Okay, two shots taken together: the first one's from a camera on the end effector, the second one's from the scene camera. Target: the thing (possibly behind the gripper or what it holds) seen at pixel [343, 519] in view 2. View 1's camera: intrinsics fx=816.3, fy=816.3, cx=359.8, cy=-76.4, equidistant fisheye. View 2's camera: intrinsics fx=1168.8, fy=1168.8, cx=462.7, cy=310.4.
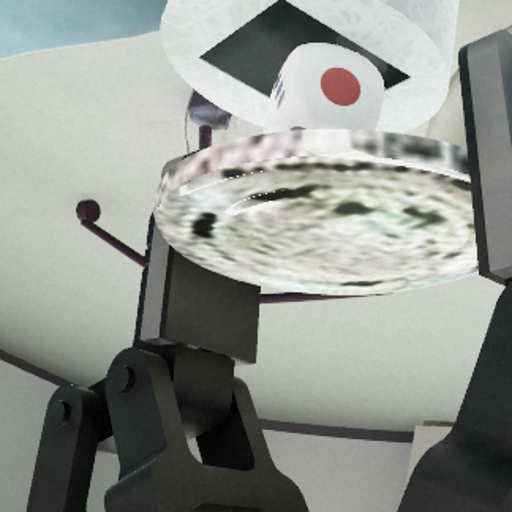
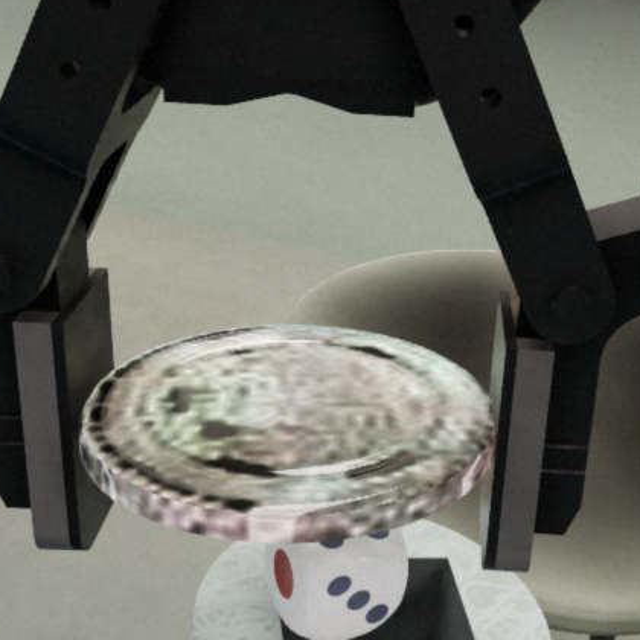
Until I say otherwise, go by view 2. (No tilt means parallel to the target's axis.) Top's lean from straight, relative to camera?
5.5° away from the camera.
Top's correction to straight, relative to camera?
5.5° toward the camera.
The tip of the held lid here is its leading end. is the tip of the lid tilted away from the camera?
no
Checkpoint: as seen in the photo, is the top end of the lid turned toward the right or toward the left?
left
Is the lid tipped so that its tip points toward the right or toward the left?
Its tip points toward the right.
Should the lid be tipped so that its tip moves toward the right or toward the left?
Its tip should move toward the left.
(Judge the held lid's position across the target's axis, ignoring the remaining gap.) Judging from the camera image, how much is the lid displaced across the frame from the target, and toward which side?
9.8 mm toward the left
